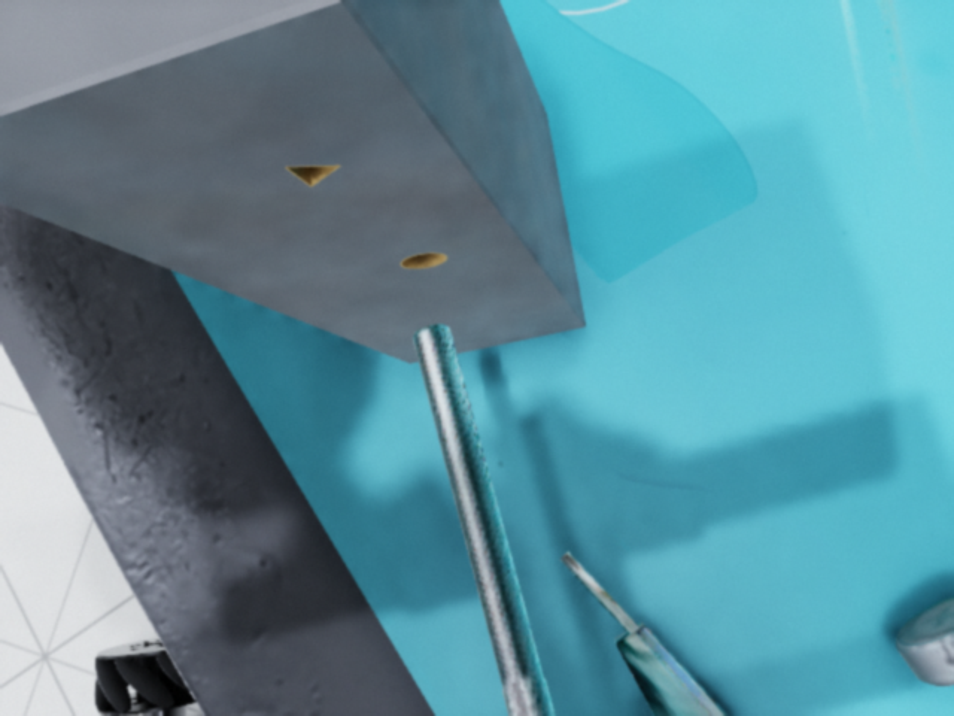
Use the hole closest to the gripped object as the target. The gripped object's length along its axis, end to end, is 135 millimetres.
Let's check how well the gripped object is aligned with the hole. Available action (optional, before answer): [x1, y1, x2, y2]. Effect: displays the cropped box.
[220, 180, 620, 580]
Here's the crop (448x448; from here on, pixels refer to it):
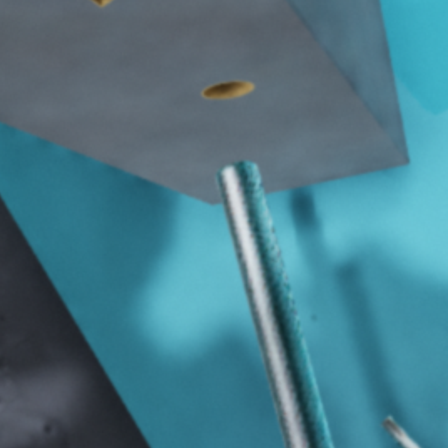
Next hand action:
Tilt the gripped object's tail end 6° left, pivoting on its leading end. Shift the gripped object 3 mm away from the camera. Then guide it straight in.
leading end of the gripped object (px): (235, 167)
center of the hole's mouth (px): (227, 90)
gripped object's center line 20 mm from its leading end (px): (277, 327)
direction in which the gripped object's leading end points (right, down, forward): [-0.26, -0.94, 0.21]
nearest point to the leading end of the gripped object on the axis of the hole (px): (240, 172)
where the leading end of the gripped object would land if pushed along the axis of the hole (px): (222, 82)
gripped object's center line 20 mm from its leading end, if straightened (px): (259, 331)
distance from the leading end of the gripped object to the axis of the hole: 3 mm
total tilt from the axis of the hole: 6°
